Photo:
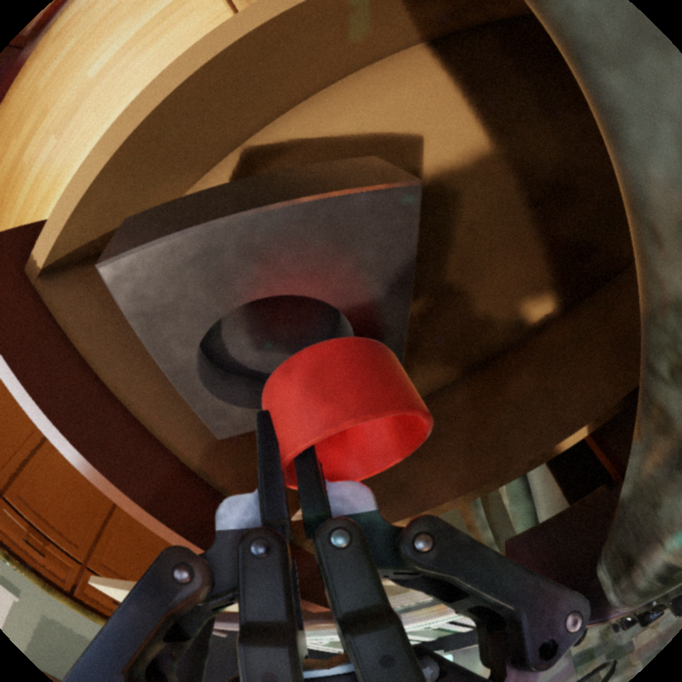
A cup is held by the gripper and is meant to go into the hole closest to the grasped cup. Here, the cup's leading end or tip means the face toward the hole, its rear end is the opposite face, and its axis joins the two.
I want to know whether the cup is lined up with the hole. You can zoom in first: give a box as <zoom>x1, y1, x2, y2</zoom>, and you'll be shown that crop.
<zoom>190, 150, 530, 490</zoom>
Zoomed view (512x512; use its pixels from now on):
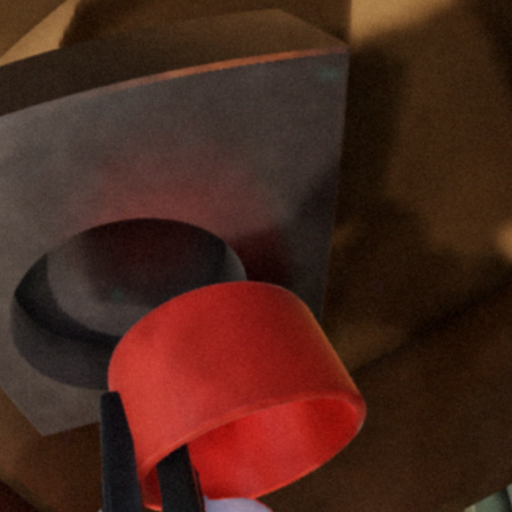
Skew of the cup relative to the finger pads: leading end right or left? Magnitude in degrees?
left, 7 degrees
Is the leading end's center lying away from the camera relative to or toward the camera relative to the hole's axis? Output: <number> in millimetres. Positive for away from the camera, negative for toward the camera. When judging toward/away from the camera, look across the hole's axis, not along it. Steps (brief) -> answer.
Leading end at [210, 352], hole at [132, 319]
Gap along the axis ≈ 7.5 mm
Pushed straight in, it lands at [201, 329]
Its miss has a component of 30.8 px away from the camera
Scale that way ≈ 2.61 px/mm
Offset = 30.8 / 2.61 = 11.8 mm
Final answer: 11.8
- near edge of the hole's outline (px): [95, 226]
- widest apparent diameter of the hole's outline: 242 px
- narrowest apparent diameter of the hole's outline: 165 px
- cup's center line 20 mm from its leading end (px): [237, 421]
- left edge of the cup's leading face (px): [114, 382]
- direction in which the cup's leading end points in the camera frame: [-0.32, -0.69, 0.65]
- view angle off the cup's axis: 56 degrees
